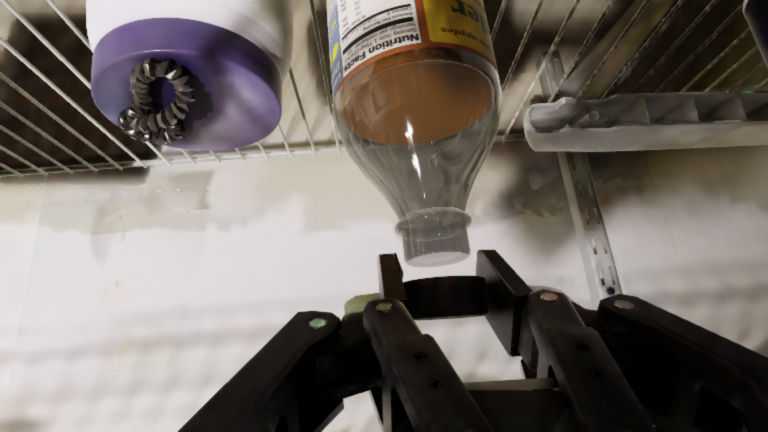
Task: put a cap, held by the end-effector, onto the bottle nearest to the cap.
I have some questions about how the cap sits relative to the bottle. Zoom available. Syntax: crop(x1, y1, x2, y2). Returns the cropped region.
crop(380, 210, 520, 350)
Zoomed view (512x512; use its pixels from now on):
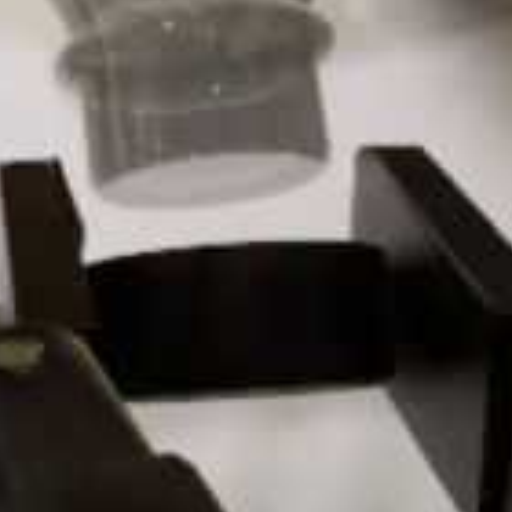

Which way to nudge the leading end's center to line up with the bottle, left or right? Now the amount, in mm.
Left, 0.9 mm

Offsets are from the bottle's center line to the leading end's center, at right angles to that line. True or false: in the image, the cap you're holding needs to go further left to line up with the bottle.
True

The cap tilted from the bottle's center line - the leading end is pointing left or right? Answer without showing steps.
Right

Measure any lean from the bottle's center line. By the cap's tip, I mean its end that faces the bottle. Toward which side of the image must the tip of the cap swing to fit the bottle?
Left

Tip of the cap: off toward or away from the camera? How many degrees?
Toward, 4°

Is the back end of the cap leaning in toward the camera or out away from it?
away

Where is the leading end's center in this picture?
(228, 261)

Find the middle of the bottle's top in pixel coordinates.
(209, 184)

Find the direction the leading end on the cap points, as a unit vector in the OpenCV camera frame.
[-0.06, -0.96, 0.26]

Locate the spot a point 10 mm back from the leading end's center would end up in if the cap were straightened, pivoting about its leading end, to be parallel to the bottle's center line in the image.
(241, 364)

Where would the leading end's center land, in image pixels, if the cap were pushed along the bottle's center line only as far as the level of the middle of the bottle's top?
(217, 175)
